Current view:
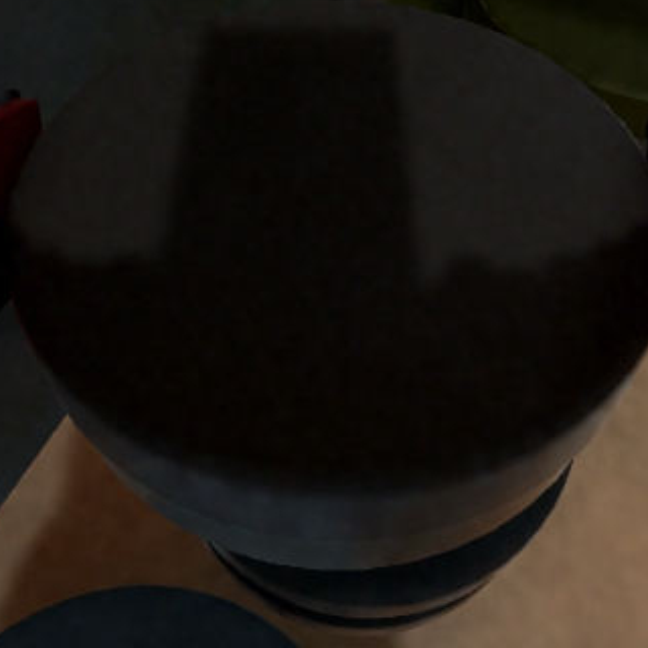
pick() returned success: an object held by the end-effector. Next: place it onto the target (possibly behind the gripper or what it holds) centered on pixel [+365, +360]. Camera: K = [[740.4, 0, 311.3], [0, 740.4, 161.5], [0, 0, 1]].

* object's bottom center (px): [333, 288]
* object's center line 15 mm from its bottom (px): [334, 219]
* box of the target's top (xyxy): [154, 191, 579, 601]
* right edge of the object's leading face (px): [601, 312]
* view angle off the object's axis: 37°
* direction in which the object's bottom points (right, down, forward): [0.01, 0.72, 0.69]
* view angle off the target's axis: 24°
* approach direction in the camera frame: [0.00, 0.62, 0.78]
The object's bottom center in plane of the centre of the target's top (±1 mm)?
no
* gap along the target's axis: 34 mm
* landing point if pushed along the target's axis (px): [329, 380]
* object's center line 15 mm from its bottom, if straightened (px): [335, 232]
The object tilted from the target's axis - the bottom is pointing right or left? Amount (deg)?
1° right
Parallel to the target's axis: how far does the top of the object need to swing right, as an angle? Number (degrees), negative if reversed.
1
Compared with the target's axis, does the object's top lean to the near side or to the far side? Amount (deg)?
8° to the far side
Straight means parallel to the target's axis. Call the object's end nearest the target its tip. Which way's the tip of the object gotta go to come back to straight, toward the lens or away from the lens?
Away
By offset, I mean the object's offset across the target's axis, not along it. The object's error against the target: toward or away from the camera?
Toward
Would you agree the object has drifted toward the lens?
Yes
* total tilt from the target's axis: 8°
